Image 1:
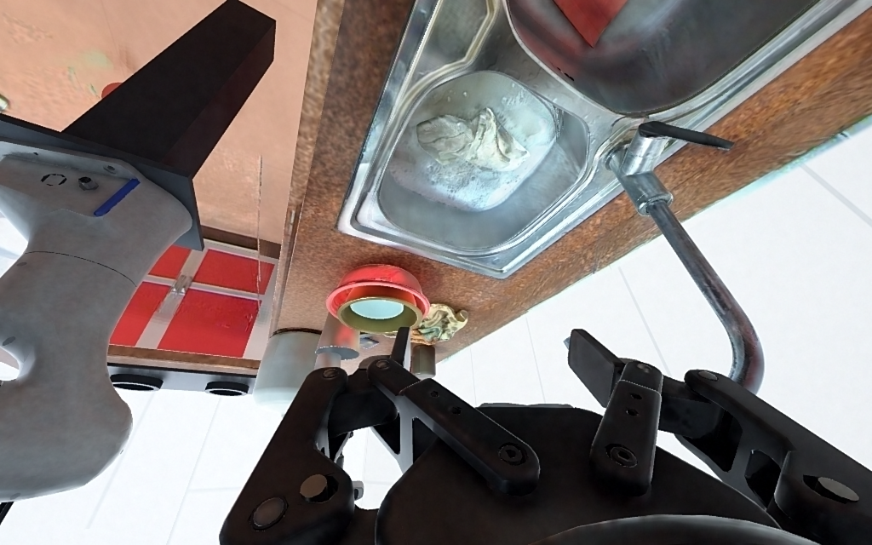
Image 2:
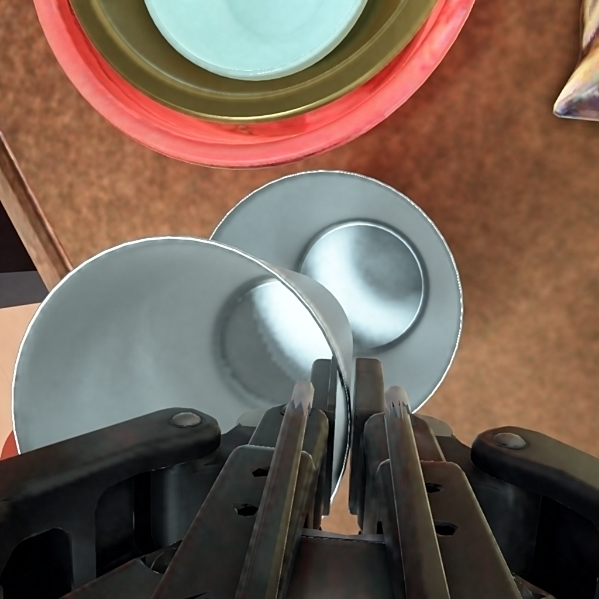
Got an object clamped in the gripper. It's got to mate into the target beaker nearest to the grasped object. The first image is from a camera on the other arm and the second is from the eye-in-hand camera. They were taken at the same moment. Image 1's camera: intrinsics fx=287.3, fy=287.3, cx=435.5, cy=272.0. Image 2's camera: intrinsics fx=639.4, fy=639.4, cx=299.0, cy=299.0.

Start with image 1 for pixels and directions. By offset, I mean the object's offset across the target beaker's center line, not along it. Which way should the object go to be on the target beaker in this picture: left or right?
right
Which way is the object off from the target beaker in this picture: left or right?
left
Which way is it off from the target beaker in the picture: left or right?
Left
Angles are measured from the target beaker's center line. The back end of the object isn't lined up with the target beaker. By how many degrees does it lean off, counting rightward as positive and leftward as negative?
+2°
